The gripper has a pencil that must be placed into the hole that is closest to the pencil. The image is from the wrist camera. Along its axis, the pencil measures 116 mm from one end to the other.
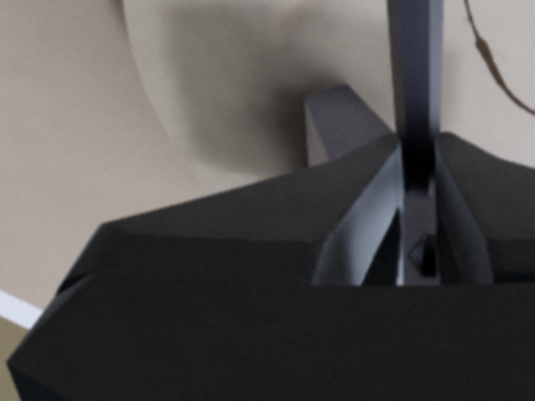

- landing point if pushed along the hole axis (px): (413, 239)
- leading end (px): (419, 183)
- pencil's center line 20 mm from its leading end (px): (418, 129)
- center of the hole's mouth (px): (439, 256)
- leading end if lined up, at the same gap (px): (447, 201)
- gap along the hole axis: 0.0179 m
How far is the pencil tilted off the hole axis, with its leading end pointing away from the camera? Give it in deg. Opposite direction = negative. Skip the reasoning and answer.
13
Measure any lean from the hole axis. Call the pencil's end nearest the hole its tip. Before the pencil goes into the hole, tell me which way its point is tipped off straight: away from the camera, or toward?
Away
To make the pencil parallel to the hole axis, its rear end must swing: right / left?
right
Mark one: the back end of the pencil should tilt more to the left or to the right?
right
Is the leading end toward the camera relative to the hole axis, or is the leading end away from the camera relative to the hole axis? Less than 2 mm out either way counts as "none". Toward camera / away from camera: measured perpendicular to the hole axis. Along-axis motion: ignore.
away
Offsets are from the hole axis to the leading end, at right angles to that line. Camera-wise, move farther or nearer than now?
Nearer
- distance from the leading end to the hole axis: 0.0063 m
